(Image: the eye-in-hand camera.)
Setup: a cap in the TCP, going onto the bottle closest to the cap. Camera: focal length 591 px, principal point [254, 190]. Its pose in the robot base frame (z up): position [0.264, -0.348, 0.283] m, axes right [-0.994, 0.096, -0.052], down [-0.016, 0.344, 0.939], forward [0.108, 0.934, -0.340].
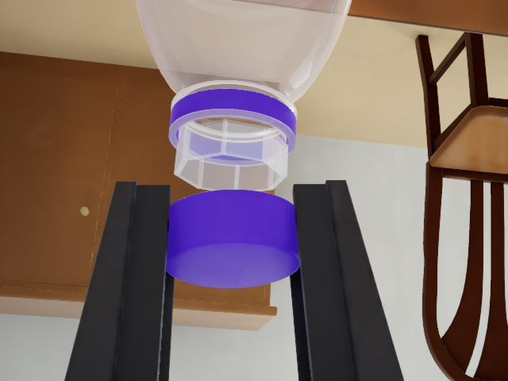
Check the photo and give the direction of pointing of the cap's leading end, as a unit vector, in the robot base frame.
[0.09, 0.12, -0.99]
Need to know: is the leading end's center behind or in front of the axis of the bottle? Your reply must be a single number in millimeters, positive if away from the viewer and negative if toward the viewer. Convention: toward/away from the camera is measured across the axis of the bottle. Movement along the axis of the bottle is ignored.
0.9
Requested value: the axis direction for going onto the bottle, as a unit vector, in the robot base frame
[0.00, 0.00, -1.00]
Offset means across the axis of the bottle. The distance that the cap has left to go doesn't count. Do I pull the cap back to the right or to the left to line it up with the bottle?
left
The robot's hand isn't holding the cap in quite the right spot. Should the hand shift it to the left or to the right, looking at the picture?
It should shift it to the left.
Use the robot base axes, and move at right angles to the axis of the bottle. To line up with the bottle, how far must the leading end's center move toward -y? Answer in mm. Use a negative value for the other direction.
1.1
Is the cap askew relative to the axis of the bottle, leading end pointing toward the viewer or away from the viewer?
Away
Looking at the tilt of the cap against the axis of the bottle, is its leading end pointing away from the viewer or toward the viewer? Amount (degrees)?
Away, 8°
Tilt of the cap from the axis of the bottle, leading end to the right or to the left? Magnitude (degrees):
Left, 4°
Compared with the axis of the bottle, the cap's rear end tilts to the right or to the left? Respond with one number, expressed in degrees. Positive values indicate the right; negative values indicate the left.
4
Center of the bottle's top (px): [229, 175]
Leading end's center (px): [231, 220]
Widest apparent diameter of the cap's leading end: 139 px
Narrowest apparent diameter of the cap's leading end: 58 px
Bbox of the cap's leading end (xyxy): [162, 188, 301, 246]
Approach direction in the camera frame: [0.05, -0.94, 0.34]
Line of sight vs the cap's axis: 66°
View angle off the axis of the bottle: 69°
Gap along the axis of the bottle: 11.0 mm
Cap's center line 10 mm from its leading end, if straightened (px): [229, 261]
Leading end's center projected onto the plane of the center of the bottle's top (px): [234, 176]
